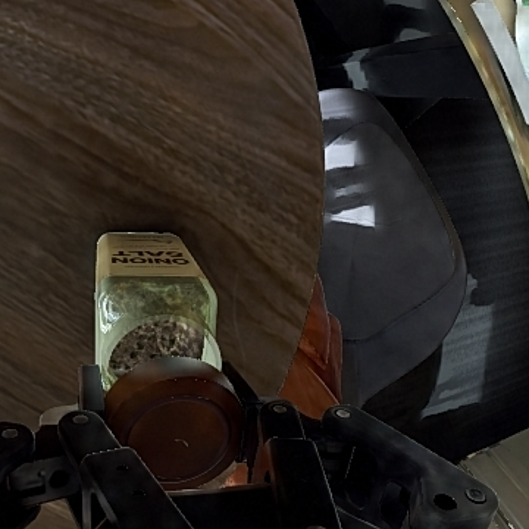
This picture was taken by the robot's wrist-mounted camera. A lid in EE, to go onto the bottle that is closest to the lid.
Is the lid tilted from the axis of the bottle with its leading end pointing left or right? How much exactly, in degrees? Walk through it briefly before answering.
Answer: Leading end at (169, 418)
10 mm back along its center line: (175, 437)
If it were straight, that would be at (173, 437)
The difference has a component of 1.8 px right
At about 3.32 px/mm, that's 1.8 / 3.32 = 0.5 mm
Its tail end leans asin(0.5 / 10) = 3° that way, so its leading end points left
Final answer: left, 3 degrees

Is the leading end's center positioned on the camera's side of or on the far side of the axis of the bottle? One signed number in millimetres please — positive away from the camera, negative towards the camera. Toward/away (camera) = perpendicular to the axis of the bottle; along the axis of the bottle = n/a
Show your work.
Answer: Leading end at (169, 418), bottle at (162, 370)
Gap along the axis ≈ 7.3 mm
Pushed straight on, it lands at (166, 405)
Its miss has a component of 35.0 px away from the camera
Scale that way ≈ 2.6 px/mm
Offset = 35.0 / 2.6 = 13.5 mm
Final answer: 13.5

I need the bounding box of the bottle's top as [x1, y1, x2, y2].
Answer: [102, 315, 221, 420]

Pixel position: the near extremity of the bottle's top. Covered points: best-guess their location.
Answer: (149, 315)

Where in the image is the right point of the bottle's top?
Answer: (221, 356)

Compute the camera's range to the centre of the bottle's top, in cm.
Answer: 15.0 cm

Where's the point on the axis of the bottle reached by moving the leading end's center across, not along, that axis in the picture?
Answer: (165, 382)
